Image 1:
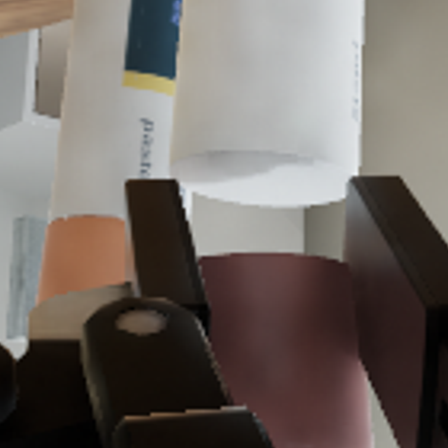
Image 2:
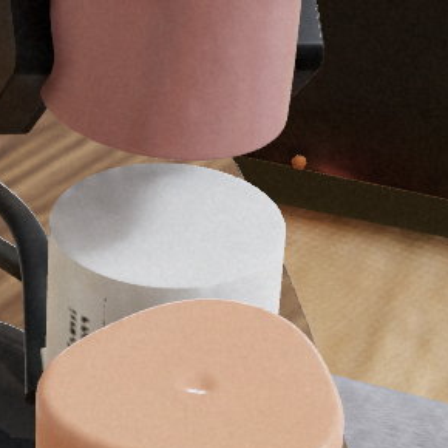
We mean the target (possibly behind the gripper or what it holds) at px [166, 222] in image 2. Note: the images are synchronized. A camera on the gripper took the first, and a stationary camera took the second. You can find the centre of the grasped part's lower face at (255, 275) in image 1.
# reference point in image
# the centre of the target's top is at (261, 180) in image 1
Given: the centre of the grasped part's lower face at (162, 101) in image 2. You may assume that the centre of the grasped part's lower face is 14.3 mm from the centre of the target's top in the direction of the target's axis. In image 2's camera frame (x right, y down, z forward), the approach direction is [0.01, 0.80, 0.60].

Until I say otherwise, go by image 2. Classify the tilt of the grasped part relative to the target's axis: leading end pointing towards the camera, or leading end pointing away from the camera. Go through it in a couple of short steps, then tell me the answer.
If it were straight, the grasped part would be seen about 61° from end-on
It's seen about 63° from end-on
Its rear end leans 63 - 61 = 2° away from the camera, so its leading end points towards the camera
So: Towards
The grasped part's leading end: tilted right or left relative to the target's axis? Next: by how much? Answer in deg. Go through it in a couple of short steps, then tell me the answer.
Leading end at (162, 101)
10 mm back along its center line: (175, 19)
If it were straight, that would be at (167, 20)
The difference has a component of 8.4 px right
At about 9.22 px/mm, that's 8.4 / 9.22 = 0.9 mm
Its rear end leans asin(0.9 / 10) = 5° that way, so its leading end points left
So: Left, 5 deg
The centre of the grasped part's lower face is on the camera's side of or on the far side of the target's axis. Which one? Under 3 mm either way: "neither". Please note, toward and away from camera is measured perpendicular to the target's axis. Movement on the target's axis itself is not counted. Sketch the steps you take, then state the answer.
Image 2: leading end at (162, 101), target at (166, 222)
Image 1: leading end at (255, 275), target at (261, 180)
Let g be the gap along the axis, d the offset away from image 2's camera, and s the offset to the right in image 2
s ≈ -1.2 mm
In image 2 it looks 13.3 mm out along the axis: 0.85 g + 0.53 d = 13.3
In image 1 it looks 12.9 mm out along the axis: 0.96 g - 0.26 d + 0.13 s = 12.9
Solving: g = 14.2 mm, d = 2.3 mm
So: neither
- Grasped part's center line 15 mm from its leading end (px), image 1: (260, 388)
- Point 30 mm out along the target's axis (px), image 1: (249, 395)
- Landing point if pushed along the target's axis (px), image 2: (156, 211)
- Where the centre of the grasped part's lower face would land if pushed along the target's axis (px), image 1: (261, 175)
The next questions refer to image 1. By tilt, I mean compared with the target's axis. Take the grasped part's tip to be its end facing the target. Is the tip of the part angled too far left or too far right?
Too far left
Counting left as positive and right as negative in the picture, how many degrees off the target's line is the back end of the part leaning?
-6°
